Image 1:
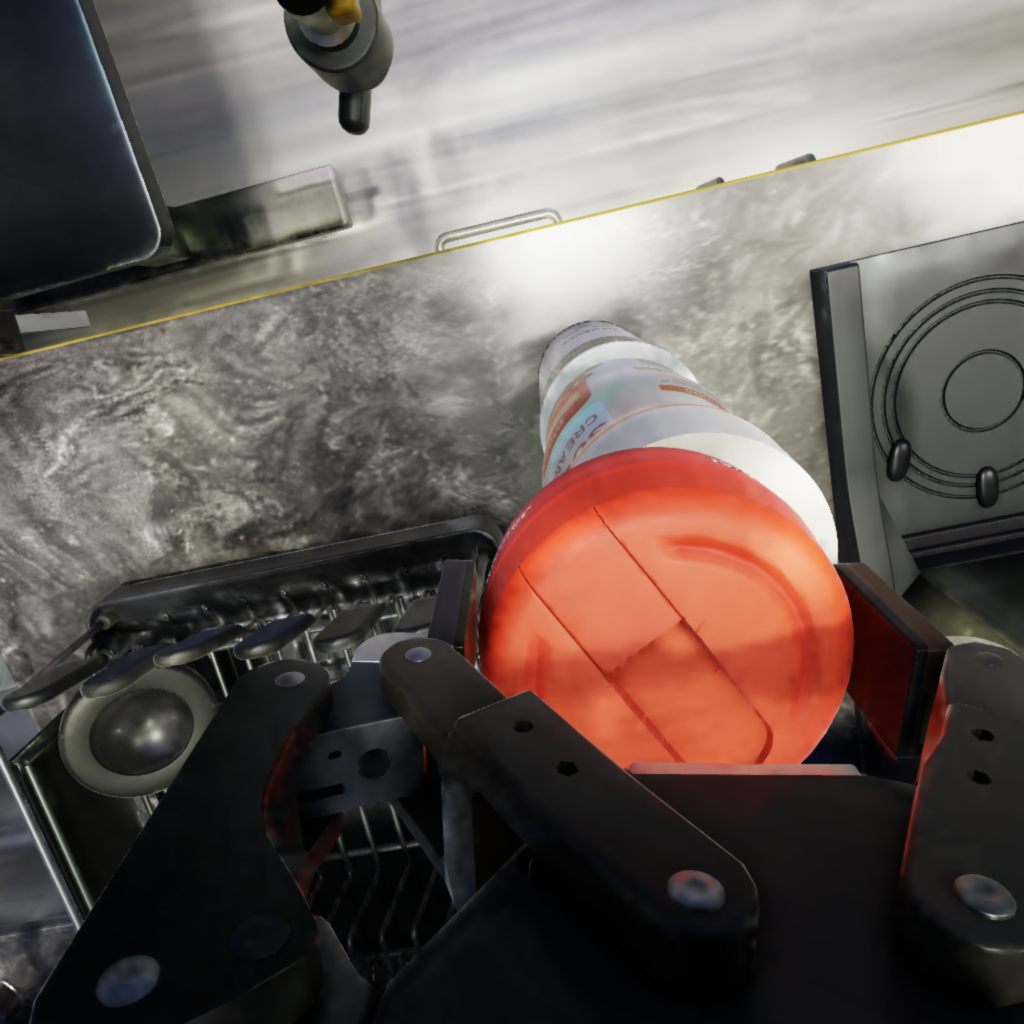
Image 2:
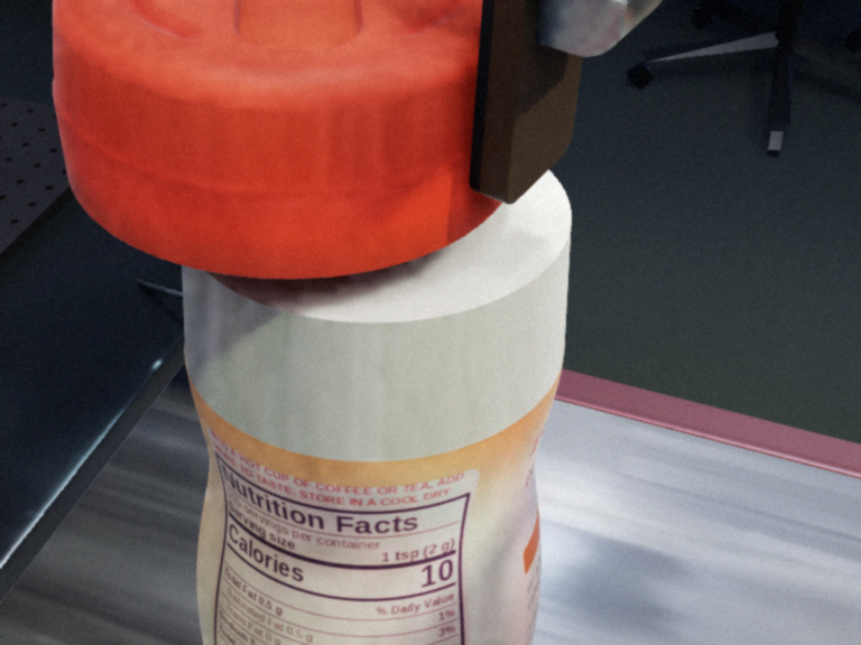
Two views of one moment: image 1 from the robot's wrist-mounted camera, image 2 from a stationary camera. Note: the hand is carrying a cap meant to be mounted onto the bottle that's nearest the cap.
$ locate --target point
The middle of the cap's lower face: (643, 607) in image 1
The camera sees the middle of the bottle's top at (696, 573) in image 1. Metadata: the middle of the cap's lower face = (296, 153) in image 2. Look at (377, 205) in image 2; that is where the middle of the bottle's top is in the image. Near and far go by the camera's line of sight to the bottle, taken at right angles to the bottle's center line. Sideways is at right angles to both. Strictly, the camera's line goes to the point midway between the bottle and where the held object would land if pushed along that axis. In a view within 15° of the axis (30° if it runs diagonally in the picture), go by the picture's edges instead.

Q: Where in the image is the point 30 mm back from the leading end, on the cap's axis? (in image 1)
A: (669, 674)
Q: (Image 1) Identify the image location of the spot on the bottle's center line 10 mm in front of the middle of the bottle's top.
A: (705, 589)
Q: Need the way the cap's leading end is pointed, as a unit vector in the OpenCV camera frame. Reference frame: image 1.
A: [0.00, -0.31, 0.95]
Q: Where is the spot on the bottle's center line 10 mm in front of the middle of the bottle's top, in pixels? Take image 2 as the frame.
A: (378, 155)
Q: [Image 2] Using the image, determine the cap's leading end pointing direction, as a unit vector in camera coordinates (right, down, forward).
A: [-0.06, 0.77, 0.63]
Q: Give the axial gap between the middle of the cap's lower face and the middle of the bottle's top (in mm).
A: 8.1 mm
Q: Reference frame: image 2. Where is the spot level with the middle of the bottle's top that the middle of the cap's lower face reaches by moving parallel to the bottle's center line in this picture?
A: (297, 193)
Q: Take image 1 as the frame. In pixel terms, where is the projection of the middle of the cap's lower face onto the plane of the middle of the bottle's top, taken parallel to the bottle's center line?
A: (638, 592)
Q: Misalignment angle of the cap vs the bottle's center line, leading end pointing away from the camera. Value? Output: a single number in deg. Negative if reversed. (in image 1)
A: -1
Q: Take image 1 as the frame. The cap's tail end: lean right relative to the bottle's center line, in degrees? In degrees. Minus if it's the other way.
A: +1
